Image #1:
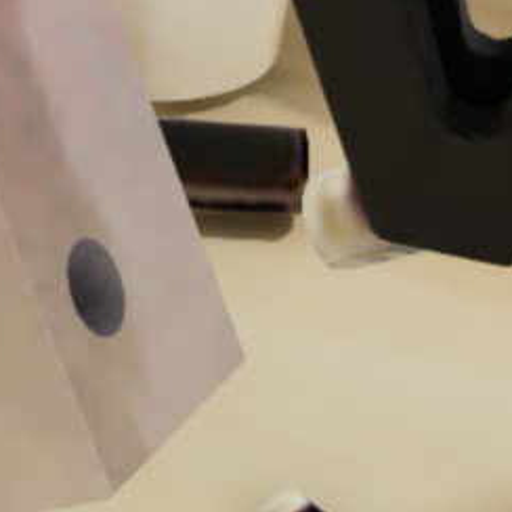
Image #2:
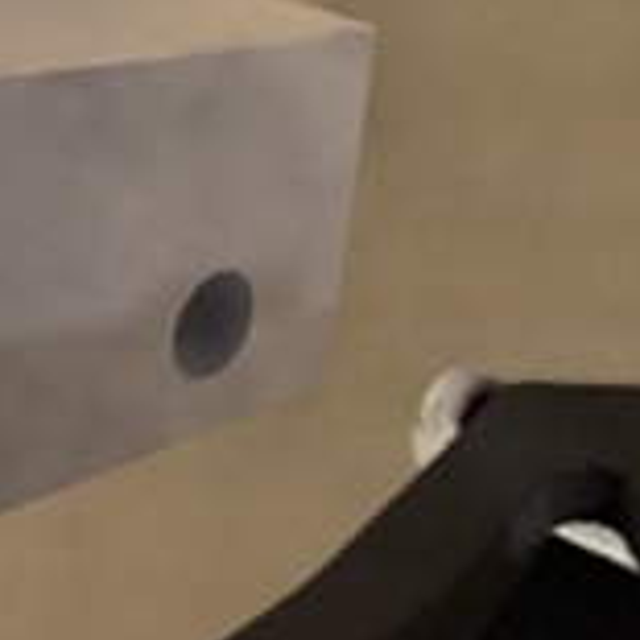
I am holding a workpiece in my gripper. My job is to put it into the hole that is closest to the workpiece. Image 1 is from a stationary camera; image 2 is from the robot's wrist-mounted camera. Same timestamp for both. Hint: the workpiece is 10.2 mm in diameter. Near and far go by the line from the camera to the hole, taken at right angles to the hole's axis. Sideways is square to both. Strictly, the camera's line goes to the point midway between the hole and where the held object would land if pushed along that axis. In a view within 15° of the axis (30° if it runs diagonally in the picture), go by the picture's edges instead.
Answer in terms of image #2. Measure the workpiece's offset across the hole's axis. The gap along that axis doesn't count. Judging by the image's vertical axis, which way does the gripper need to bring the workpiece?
Down
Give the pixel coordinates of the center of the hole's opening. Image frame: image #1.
(96, 287)
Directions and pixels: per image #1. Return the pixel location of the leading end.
(315, 227)
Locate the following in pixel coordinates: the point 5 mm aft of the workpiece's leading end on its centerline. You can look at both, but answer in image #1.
(359, 215)
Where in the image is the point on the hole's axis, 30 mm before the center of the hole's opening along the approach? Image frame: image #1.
(341, 220)
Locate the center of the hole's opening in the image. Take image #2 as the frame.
(214, 324)
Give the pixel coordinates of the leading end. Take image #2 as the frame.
(435, 412)
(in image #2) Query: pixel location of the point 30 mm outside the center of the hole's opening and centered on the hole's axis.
(462, 433)
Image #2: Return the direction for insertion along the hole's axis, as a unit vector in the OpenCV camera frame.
[-0.83, -0.26, 0.49]
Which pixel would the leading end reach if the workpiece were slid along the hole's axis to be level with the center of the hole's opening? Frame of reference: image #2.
(216, 317)
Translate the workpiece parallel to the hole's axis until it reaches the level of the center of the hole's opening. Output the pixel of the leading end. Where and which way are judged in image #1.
(100, 286)
